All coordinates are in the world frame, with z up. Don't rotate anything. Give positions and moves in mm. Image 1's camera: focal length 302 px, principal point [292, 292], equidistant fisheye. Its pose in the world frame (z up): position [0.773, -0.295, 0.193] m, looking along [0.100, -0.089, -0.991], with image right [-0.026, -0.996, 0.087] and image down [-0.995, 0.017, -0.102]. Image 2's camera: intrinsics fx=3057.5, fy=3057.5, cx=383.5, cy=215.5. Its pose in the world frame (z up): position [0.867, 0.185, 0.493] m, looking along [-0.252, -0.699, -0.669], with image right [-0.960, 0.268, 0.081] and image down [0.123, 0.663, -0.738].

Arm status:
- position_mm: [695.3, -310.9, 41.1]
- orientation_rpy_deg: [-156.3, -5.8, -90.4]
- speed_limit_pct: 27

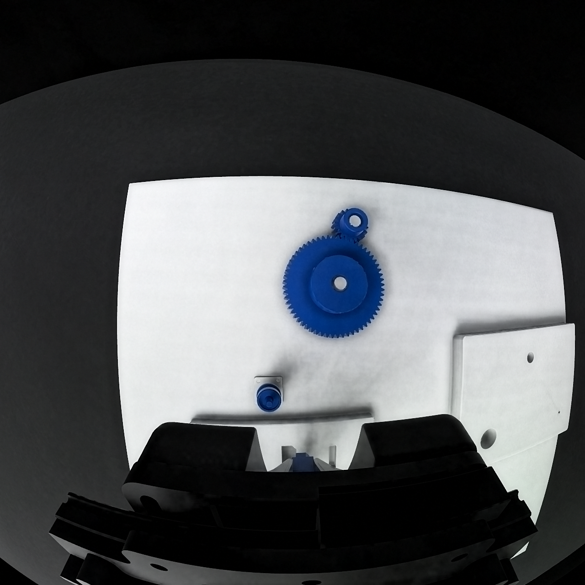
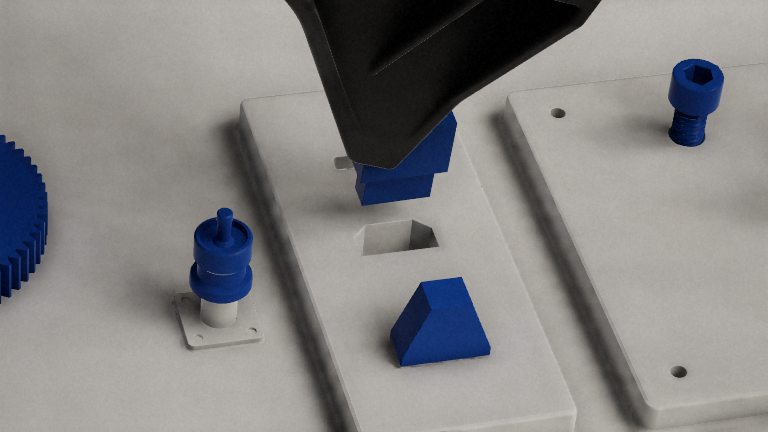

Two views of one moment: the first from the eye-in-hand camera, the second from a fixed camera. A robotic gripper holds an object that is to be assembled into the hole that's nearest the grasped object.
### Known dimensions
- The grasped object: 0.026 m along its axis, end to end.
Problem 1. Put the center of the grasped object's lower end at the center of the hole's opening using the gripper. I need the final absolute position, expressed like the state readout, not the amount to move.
[695.8, -303.7, 32.7]
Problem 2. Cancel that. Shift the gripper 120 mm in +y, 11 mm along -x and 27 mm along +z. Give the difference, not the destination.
[-11.0, 120.0, 27.0]
